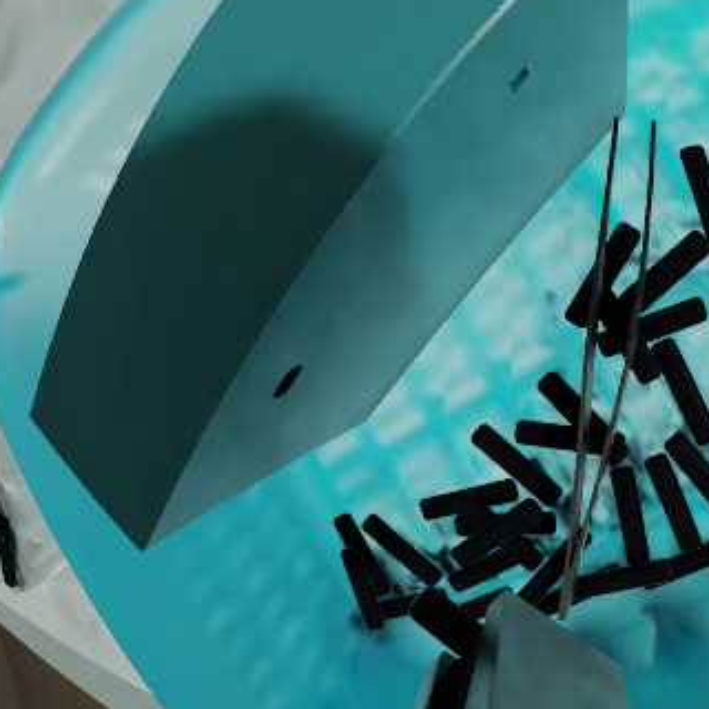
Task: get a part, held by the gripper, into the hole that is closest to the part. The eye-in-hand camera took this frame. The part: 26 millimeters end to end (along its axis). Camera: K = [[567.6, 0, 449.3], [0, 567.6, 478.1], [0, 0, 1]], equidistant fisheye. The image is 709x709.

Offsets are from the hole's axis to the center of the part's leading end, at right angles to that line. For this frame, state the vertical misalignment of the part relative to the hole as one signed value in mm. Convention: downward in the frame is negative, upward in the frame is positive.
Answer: -9.4 mm

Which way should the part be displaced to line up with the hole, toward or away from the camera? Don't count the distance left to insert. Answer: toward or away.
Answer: away

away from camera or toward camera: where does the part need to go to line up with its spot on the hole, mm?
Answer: away from camera, 4.1 mm

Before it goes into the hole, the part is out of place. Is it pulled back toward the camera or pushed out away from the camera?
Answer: Pulled back
